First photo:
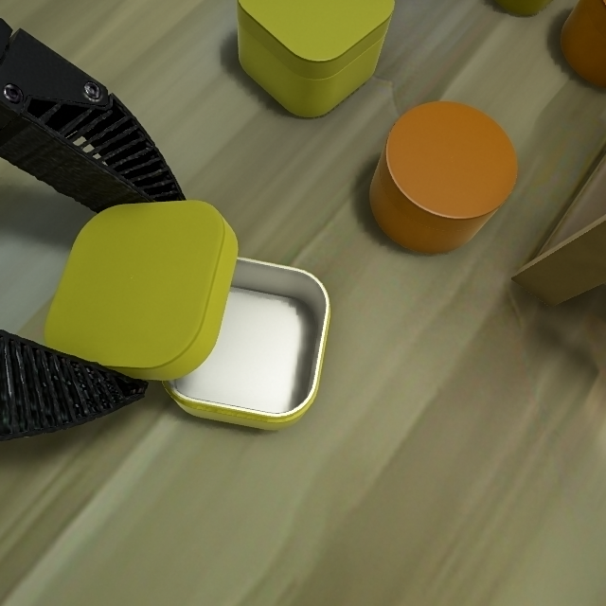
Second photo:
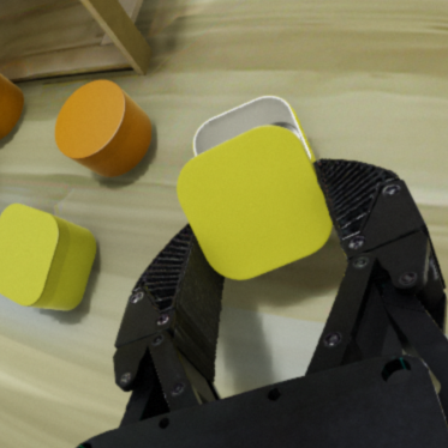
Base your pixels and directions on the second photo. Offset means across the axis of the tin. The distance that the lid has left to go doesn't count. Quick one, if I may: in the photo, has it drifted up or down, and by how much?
Down, 30 mm
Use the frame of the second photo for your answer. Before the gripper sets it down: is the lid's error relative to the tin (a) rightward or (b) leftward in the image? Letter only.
a
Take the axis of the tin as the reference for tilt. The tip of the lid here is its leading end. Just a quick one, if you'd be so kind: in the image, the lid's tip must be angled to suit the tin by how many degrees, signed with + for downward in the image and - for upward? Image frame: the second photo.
+25°
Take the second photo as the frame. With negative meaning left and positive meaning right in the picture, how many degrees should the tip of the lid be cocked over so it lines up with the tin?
4°
